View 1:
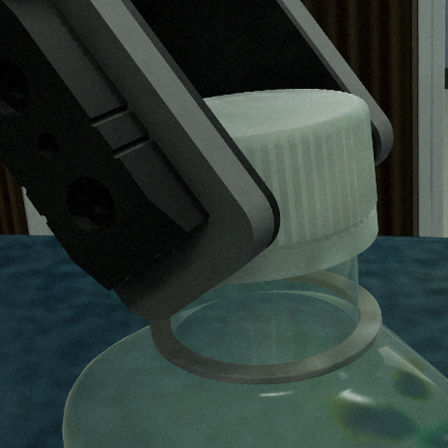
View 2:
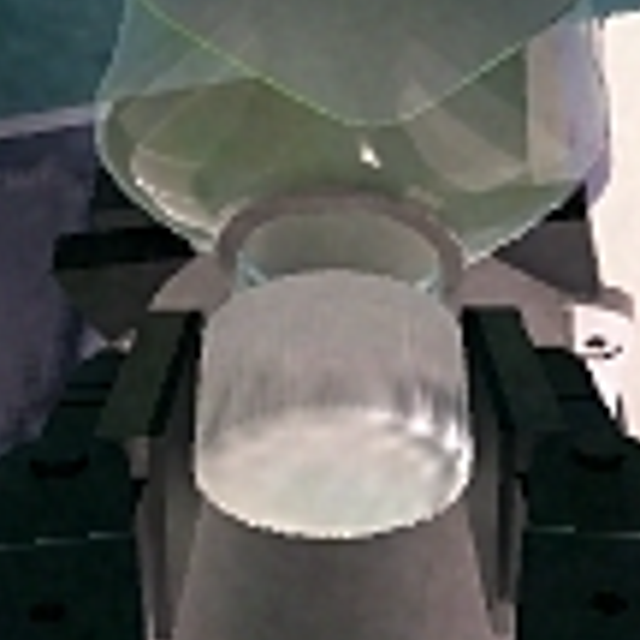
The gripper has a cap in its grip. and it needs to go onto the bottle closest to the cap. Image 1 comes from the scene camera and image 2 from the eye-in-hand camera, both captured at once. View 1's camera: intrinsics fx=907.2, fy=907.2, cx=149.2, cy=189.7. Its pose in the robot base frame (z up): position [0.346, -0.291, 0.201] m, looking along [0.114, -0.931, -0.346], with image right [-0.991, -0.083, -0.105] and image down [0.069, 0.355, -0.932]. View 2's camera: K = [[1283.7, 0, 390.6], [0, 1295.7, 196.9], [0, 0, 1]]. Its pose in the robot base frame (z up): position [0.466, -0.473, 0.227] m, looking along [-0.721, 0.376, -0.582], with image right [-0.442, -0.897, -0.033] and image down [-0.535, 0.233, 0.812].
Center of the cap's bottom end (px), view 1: (256,238)
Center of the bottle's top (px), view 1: (263,313)
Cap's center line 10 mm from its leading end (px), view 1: (248,167)
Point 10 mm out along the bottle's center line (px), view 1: (259,248)
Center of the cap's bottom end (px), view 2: (333,348)
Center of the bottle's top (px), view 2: (339,269)
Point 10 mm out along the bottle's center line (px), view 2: (335,338)
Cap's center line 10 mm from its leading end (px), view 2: (333,420)
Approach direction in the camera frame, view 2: [0.03, -0.81, 0.58]
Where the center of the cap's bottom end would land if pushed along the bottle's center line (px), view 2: (338,268)
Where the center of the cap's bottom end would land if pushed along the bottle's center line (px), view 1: (261,313)
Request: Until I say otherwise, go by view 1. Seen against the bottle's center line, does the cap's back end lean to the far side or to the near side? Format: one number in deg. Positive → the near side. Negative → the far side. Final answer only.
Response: -5
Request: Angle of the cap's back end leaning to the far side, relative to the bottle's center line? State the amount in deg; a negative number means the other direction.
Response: 5
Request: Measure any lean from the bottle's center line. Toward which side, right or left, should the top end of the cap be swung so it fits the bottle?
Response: right
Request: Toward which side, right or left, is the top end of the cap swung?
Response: left
